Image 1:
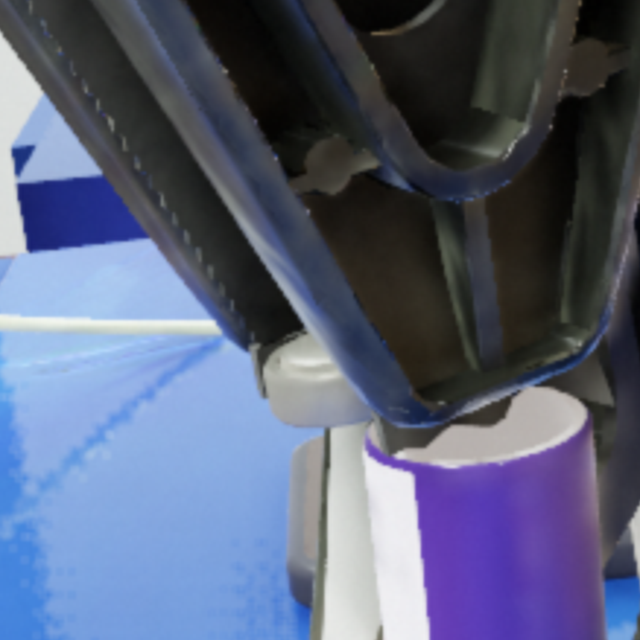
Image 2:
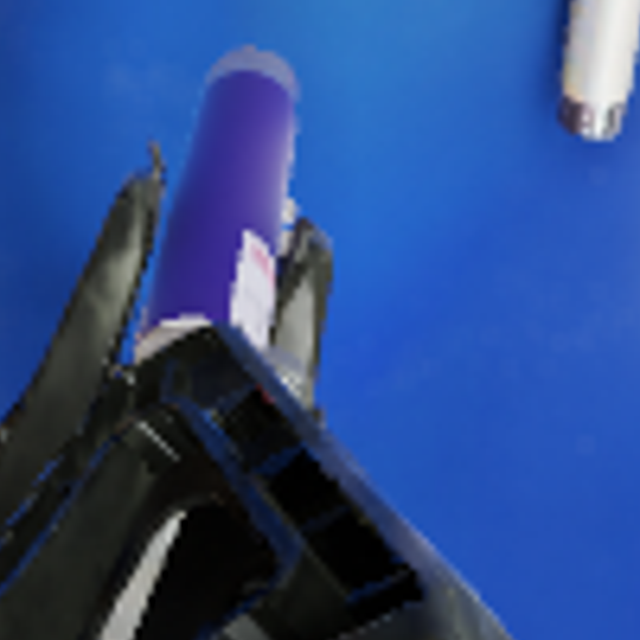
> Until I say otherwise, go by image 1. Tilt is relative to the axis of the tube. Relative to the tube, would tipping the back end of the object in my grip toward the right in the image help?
Yes
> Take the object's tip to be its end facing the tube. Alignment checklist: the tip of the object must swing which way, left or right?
left
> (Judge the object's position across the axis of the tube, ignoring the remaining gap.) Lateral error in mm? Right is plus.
-6.9 mm
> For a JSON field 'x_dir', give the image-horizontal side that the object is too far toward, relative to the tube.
left
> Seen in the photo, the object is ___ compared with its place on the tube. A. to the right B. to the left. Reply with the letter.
B
